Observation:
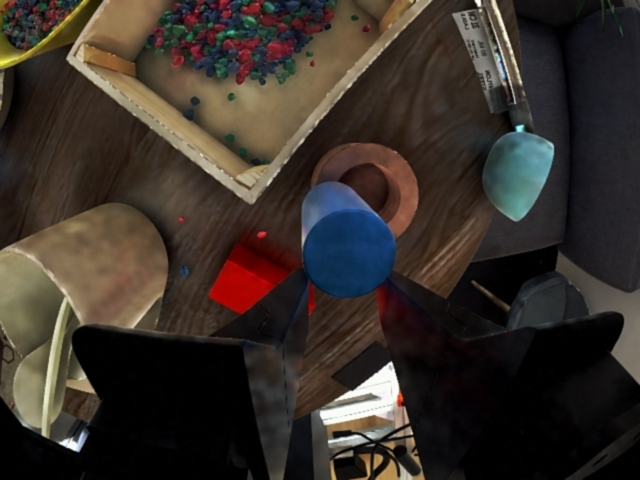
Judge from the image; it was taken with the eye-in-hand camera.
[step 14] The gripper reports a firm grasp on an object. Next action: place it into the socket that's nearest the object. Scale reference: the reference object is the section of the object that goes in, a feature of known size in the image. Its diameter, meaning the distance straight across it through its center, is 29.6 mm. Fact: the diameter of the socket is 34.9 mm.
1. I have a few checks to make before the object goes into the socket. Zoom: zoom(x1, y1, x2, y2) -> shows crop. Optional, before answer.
zoom(230, 80, 450, 300)
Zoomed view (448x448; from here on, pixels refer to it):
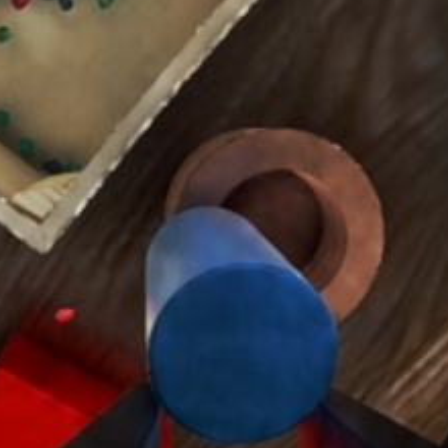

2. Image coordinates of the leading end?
(207, 266)

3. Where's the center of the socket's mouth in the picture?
(281, 239)

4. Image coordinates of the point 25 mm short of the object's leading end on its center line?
(219, 295)

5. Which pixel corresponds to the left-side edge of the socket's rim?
(210, 239)

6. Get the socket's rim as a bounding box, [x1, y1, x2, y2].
[211, 169, 347, 306]

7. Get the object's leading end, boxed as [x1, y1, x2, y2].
[146, 206, 267, 324]

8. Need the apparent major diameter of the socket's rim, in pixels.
139 px

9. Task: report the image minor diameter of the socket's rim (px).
134 px

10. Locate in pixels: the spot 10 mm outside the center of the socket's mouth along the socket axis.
(289, 247)

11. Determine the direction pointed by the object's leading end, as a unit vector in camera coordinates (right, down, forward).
[-0.06, -0.32, 0.95]

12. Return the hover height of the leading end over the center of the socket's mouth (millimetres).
4 mm

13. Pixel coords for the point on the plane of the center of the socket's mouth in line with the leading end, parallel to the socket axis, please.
(205, 263)

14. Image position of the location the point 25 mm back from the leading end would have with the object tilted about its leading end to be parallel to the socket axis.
(218, 293)

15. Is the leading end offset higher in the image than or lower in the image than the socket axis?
lower

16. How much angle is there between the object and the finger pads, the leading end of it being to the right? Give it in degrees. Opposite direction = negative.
-2

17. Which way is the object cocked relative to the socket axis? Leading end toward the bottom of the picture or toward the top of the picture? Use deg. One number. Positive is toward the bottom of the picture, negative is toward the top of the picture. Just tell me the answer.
-1

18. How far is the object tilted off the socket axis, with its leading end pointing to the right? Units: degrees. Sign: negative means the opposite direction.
0

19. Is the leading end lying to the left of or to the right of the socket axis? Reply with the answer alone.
left

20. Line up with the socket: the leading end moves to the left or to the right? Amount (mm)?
right, 19 mm
